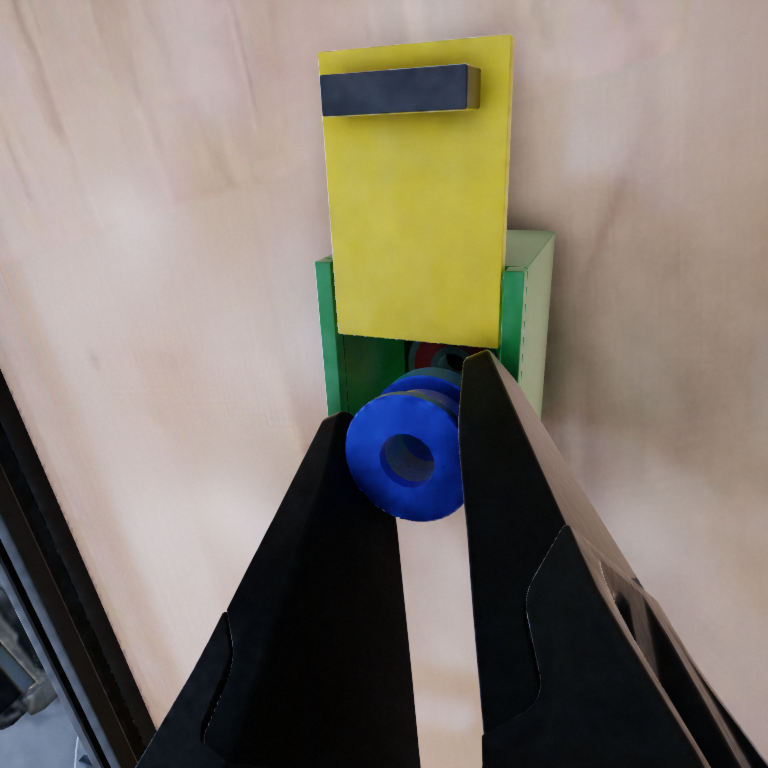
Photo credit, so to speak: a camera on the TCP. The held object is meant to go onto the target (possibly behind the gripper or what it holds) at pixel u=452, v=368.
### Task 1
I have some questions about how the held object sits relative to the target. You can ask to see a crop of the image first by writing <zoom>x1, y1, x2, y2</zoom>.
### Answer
<zoom>360, 230, 660, 530</zoom>
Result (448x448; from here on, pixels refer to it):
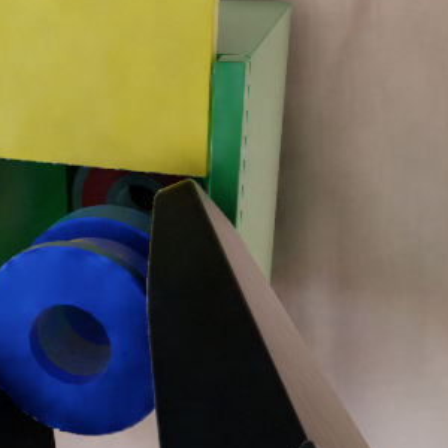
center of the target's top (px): x=137, y=206
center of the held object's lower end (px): x=115, y=291
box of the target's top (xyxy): [70, 138, 208, 269]
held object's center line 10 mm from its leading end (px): x=83, y=328
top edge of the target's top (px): x=141, y=137
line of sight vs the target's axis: 27 deg
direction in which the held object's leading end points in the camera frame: [0.39, -0.31, 0.87]
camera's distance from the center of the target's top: 11.7 cm
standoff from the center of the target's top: 22.8 mm
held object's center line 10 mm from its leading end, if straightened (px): x=86, y=335
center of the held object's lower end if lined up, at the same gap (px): x=81, y=280
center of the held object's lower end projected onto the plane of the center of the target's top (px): x=166, y=214

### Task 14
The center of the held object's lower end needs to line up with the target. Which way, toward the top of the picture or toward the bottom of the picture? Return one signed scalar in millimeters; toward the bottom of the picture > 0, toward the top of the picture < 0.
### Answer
-0.5

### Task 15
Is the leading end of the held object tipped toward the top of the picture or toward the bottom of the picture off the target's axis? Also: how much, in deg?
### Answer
5 deg down
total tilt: 5 deg
